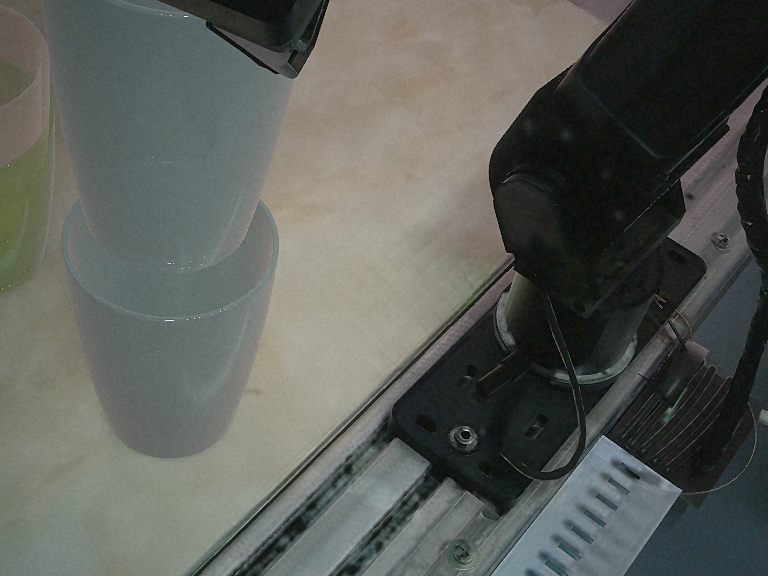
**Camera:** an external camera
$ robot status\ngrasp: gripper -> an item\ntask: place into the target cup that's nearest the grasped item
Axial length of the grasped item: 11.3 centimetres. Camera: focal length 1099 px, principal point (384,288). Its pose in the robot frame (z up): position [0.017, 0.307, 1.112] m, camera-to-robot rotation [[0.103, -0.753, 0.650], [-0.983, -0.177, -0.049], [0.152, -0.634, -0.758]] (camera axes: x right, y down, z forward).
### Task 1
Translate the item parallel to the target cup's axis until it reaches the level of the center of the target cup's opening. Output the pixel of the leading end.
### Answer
(168,244)

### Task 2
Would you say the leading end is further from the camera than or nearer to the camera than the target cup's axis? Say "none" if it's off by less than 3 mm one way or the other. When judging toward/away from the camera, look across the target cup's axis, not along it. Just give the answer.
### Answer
nearer

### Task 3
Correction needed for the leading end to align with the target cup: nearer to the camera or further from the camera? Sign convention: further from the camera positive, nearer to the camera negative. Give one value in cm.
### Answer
0.38

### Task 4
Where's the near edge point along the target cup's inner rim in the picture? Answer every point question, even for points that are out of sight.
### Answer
(171,317)

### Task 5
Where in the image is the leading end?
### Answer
(168,216)

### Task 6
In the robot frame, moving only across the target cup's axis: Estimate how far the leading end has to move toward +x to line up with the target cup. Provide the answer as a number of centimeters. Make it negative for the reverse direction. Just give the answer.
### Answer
0.40

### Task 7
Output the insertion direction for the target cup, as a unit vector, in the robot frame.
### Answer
[0.00, 0.00, -1.00]

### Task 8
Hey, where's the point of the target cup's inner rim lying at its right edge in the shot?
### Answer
(274,238)

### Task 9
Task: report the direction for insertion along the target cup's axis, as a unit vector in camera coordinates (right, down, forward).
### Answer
[-0.15, 0.63, 0.76]

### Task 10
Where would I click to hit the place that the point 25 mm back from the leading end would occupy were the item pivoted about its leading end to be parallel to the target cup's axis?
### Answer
(168,166)

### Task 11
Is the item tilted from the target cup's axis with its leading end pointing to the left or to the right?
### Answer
left

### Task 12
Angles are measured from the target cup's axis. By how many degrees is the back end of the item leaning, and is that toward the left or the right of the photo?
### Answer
2°, toward the right.

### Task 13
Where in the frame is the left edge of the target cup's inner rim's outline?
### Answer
(66,234)

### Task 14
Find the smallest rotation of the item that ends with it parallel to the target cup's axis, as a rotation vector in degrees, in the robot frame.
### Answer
[-1, -3, 0]

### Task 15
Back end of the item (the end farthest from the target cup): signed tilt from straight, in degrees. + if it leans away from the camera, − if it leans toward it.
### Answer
2°

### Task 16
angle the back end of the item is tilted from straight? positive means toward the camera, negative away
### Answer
-2°

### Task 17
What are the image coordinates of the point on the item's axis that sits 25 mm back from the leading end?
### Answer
(170,164)

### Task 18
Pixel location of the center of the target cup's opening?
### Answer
(172,236)
